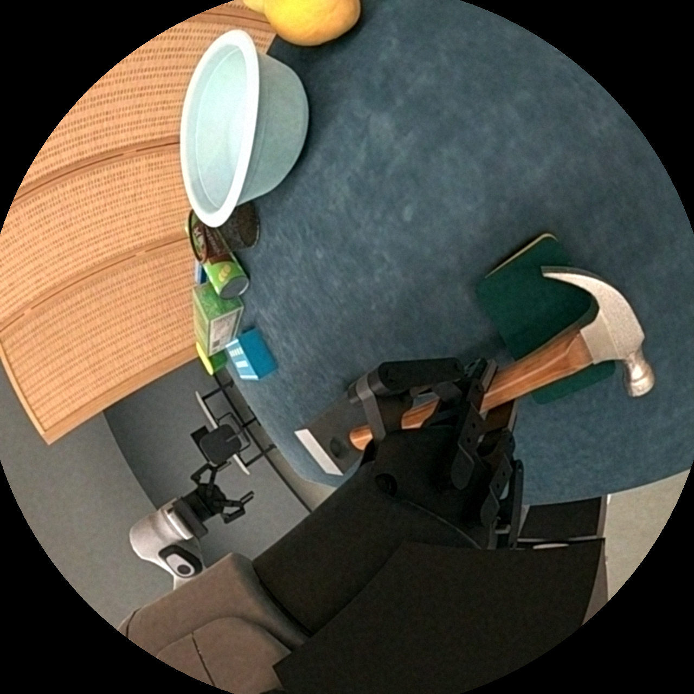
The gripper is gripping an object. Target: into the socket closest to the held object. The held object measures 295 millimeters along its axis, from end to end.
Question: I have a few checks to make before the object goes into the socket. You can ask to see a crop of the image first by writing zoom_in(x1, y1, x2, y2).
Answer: zoom_in(300, 400, 400, 500)
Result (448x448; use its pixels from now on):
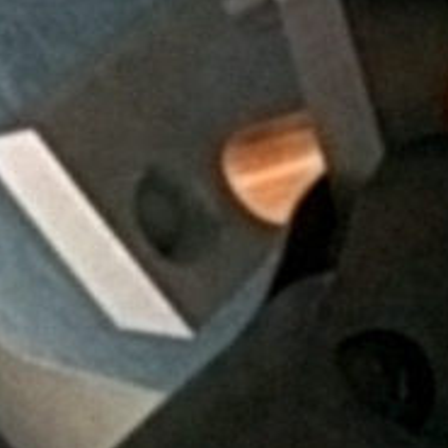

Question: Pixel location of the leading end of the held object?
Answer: (260, 176)

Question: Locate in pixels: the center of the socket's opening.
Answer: (176, 213)

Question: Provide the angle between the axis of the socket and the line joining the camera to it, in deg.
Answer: 28°

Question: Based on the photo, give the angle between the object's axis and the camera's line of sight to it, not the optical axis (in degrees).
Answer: 32°

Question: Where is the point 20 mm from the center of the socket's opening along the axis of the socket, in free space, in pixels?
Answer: (210, 212)

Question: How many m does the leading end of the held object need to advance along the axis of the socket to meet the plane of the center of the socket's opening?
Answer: 0.030 m

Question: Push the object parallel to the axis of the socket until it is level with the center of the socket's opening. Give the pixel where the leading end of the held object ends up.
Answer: (206, 182)

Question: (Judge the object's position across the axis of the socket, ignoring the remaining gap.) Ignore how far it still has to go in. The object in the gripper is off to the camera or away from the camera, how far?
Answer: Away from the camera, 11 mm.

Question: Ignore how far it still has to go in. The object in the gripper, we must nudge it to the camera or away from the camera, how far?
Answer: To the camera, 11 mm.

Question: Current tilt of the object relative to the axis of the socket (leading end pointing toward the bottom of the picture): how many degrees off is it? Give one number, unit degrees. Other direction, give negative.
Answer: 5

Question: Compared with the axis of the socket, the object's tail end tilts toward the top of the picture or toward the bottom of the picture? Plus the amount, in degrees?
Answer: up, 5°

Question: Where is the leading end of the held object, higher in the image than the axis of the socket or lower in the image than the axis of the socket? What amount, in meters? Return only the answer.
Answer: higher, 0.009 m

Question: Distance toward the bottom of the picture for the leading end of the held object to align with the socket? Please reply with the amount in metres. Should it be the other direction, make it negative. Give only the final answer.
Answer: 0.009
